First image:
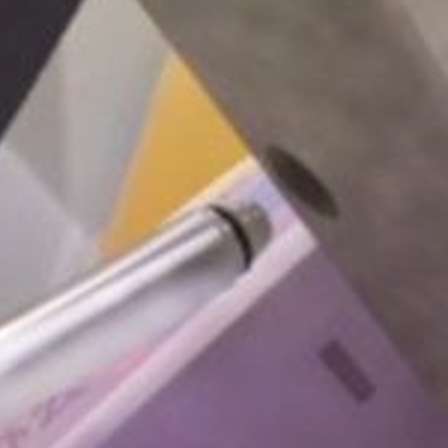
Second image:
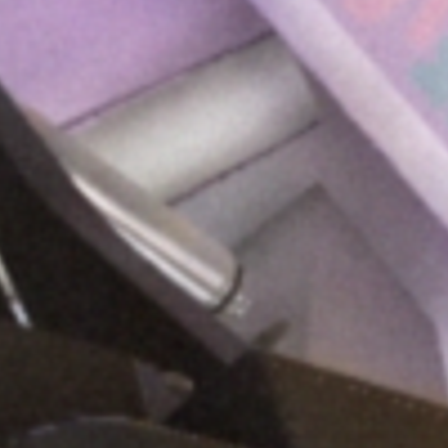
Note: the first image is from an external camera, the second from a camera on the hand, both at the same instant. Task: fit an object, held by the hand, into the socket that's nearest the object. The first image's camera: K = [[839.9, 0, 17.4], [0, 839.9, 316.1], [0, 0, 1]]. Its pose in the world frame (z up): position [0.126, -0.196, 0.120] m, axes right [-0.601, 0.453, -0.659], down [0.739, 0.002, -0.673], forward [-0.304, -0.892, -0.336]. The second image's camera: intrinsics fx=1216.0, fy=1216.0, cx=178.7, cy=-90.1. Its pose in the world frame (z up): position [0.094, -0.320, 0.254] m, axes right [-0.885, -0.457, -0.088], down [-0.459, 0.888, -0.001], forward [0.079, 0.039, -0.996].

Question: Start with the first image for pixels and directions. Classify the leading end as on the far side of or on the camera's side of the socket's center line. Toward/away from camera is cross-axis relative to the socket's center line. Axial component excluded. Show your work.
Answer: The first image: leading end at x=261, y=218, socket at x=301, y=182
The second image: leading end at x=247, y=306, socket at x=260, y=345
Let g be the gap along the axis, d the offset away from the first image's camera, and s the offset downward in the first image
s ≈ 0.0 mm
In the first image it looks 5.6 mm out along the axis: 0.97 g + 0.26 d = 5.6
In the second image it looks 2.1 mm across the axis (right is positive): 0.98 d - 0.21 s = 2.1
Solving: g = 5.2 mm, d = 2.1 mm
So: far side

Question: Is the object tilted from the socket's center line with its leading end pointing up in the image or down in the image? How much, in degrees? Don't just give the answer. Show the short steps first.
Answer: Leading end at x=261, y=218
30 mm back along its center line: x=34, y=353
If it were straight, that would be at x=63, y=398
The difference has a component of 50.2 px up in the image
At about 9.2 px/mm, that's 50.2 / 9.2 = 5.5 mm
Its back end leans asin(5.5 / 30) = 11° that way, so its leading end points down in the image
So: down, 11 degrees

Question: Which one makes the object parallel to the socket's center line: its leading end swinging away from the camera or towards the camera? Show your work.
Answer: If it were straight, the object would be seen about 78° from end-on
It's seen about 61° from end-on
Its back end leans 78 - 61 = 17° towards the camera, so its leading end points away from the camera
So: towards

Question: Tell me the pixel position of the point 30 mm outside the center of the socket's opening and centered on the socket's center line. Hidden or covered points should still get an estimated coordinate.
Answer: x=96, y=368

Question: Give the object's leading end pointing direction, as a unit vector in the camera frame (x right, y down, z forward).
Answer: [0.85, -0.49, 0.21]

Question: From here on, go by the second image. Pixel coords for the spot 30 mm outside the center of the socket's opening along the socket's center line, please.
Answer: x=129, y=180

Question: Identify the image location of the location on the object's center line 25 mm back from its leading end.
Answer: x=113, y=211

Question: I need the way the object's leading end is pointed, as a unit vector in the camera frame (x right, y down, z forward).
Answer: [0.76, 0.60, 0.23]

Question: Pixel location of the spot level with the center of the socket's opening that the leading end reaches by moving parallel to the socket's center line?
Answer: x=270, y=335

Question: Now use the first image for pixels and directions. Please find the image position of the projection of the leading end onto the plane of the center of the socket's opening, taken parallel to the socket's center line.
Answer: x=297, y=185
